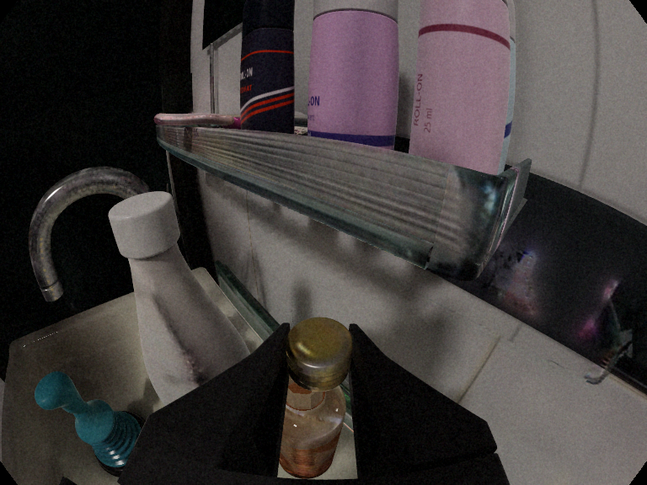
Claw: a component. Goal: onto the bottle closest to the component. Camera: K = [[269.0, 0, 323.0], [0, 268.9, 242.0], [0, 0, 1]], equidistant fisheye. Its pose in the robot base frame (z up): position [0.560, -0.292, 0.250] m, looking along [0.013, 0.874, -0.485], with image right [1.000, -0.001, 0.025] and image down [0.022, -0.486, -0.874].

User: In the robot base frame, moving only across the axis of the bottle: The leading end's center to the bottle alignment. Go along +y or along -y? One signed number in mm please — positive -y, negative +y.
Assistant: -3.1
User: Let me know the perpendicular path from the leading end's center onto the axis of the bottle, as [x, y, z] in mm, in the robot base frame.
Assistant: [-7.4, 3.1, 0.0]
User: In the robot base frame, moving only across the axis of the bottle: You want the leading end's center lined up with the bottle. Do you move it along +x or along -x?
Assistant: -x
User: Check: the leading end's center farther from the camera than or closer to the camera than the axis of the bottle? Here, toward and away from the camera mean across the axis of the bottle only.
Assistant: closer
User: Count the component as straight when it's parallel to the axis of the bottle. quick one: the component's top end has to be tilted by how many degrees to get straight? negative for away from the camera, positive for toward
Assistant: -4.5°
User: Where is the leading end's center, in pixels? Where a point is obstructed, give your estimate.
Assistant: (318,364)
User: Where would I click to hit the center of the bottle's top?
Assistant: (302,378)
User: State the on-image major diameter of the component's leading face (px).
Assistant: 62 px
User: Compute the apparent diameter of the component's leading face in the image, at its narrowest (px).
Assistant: 51 px
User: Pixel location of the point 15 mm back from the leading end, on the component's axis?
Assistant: (319,344)
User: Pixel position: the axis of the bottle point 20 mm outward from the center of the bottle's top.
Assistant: (300,354)
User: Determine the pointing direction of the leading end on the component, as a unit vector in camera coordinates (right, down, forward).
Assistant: [-0.04, 0.83, 0.55]
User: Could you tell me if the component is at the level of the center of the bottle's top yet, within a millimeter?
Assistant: no
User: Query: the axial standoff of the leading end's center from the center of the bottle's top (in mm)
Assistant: 17.3 mm
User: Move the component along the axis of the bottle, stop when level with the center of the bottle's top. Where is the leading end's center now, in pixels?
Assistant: (317,384)
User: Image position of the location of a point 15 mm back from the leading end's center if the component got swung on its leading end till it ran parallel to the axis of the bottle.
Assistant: (318,342)
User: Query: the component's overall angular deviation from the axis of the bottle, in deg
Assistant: 4.6°
